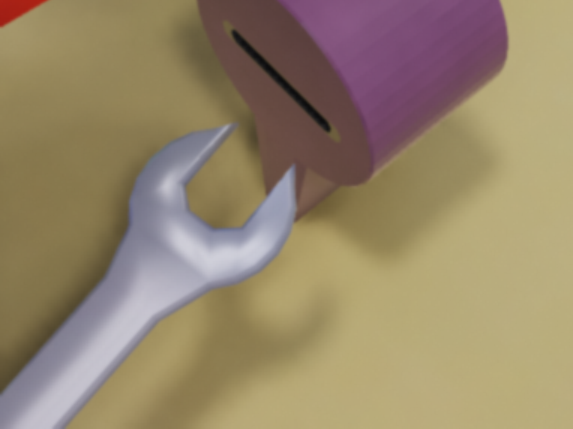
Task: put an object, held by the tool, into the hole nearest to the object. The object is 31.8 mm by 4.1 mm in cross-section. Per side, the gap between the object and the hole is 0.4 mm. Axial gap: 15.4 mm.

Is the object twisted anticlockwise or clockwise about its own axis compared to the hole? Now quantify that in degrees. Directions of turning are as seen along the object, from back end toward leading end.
clockwise, 1 deg
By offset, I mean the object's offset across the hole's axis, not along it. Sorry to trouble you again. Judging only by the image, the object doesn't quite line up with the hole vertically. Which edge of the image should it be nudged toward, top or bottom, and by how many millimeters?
Top, 9.1 mm
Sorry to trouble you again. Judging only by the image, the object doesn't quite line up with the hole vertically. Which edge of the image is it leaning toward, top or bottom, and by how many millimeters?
Bottom, 9.1 mm
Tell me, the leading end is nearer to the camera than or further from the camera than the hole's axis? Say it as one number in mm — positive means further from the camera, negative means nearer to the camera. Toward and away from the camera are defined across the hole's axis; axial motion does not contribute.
-15.0
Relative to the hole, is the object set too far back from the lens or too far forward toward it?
Too far forward toward the lens, 15.0 mm.
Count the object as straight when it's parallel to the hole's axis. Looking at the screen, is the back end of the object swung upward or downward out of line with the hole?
downward
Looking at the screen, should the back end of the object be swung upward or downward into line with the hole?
upward
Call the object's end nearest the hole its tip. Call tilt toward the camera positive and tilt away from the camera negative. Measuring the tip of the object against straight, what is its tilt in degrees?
+8°
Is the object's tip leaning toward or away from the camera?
It's leaning toward the camera.
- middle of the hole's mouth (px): [280, 80]
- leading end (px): [267, 143]
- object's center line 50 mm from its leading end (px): [85, 349]
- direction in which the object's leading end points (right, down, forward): [0.60, -0.73, 0.34]
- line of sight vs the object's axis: 81 deg
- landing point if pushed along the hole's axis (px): [326, 100]
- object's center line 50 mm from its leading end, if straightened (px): [44, 309]
